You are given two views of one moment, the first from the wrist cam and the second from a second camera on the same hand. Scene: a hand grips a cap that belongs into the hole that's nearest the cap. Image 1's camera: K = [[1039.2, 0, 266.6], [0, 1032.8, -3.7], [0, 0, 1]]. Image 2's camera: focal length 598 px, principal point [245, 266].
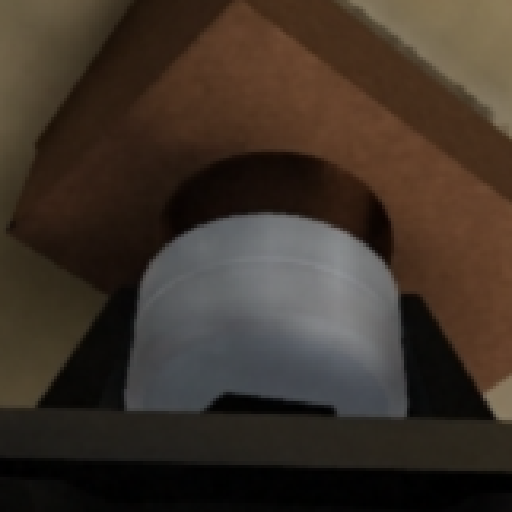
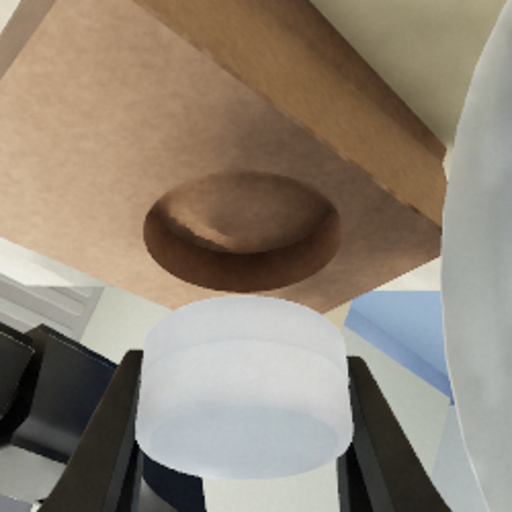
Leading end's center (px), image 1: [268, 304]
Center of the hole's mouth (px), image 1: [274, 245]
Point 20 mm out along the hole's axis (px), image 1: [271, 329]
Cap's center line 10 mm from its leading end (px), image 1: [267, 357]
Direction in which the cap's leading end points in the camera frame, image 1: [0.02, -0.54, 0.84]
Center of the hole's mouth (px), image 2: [242, 240]
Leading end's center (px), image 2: [244, 351]
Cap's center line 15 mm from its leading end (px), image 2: [244, 420]
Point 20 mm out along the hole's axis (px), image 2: [243, 320]
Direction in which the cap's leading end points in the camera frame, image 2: [0.00, -0.78, 0.62]
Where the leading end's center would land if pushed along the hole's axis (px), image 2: [243, 261]
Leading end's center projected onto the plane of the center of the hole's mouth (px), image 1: [272, 210]
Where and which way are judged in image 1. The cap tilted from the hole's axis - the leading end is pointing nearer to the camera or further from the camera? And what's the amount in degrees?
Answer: 4° nearer
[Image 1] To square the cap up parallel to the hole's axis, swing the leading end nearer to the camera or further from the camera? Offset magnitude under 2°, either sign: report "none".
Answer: Further
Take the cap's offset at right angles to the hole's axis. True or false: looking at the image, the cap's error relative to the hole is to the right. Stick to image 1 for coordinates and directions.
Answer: False
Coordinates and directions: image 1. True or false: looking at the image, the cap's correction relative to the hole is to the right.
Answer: True
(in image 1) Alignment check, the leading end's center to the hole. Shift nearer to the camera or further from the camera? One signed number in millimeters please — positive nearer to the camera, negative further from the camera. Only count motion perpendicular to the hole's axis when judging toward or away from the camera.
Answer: -8.1
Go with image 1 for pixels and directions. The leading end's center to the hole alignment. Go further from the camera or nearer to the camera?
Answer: Further
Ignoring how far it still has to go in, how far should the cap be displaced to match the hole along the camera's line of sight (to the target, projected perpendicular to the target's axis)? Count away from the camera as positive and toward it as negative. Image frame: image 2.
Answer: -8.2 mm
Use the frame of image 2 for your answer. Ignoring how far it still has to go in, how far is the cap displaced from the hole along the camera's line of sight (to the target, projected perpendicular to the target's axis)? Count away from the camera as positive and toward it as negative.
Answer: +8.2 mm
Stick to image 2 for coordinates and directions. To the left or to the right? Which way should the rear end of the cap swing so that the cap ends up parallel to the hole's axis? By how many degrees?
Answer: 0°
